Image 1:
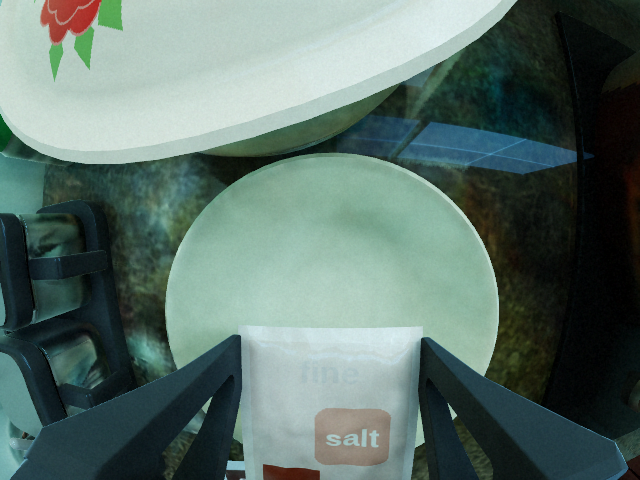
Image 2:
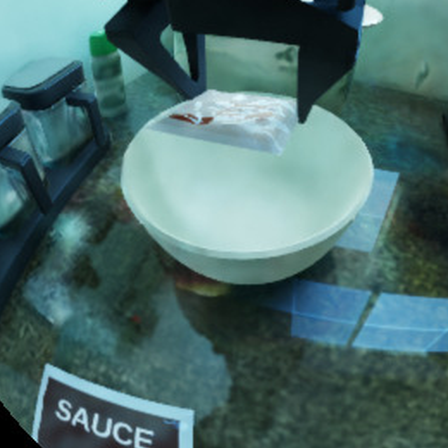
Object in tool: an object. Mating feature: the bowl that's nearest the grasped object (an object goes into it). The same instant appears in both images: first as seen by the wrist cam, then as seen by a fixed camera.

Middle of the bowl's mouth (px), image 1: (330, 340)
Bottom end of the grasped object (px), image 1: (328, 422)
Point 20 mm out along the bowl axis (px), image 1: (329, 359)
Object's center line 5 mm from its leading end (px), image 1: (328, 427)
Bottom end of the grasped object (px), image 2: (234, 115)
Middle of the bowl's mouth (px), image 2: (246, 147)
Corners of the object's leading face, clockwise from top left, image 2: (142, 128), (206, 91), (305, 106), (281, 154)
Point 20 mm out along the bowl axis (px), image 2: (245, 119)
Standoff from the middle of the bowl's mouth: 33.8 mm
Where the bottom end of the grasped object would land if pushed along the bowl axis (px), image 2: (236, 166)
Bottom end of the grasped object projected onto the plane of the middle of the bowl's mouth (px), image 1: (330, 378)
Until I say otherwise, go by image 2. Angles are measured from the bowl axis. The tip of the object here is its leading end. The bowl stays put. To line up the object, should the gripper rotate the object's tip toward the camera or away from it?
Rotate the tip 10.6° away from the camera.
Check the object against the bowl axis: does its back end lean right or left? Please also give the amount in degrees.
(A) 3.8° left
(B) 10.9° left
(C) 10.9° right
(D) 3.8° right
D
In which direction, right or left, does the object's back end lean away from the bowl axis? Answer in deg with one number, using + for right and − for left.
3.8
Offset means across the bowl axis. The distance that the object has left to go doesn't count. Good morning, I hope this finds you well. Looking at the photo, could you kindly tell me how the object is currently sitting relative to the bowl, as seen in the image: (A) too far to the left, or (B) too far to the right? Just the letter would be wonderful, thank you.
A
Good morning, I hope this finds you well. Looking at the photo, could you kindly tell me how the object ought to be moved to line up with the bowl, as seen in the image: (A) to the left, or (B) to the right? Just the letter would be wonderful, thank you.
B
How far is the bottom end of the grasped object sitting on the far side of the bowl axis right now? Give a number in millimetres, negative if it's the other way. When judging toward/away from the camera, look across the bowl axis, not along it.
-18.5
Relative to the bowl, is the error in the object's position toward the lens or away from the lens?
Toward the lens
